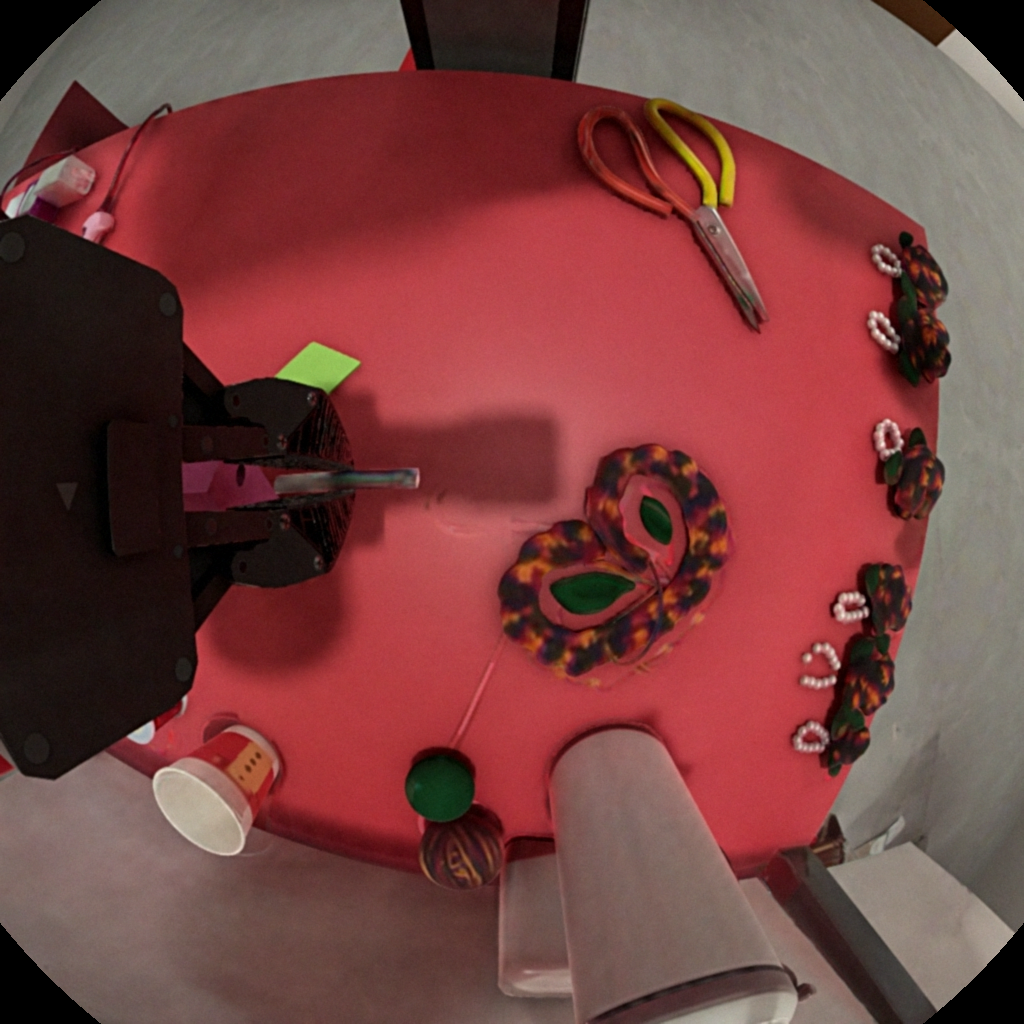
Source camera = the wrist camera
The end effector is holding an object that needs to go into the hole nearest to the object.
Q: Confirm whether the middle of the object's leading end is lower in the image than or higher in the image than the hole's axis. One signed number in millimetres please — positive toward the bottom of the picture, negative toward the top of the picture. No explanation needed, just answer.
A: +5

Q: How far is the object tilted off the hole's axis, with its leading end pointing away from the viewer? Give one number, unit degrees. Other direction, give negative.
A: +6

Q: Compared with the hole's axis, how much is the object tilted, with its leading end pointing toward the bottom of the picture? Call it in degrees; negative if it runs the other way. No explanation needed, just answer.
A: +1

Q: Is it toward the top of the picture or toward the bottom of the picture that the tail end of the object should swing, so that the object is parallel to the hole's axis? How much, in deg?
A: 1° down

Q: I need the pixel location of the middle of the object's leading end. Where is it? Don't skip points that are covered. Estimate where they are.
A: (277, 484)

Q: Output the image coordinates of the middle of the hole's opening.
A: (240, 474)

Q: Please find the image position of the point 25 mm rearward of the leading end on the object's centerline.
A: (320, 482)

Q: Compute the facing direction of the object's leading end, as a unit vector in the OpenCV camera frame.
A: [-0.99, 0.02, 0.10]

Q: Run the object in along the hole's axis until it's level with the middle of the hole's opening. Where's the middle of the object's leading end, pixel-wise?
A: (239, 485)
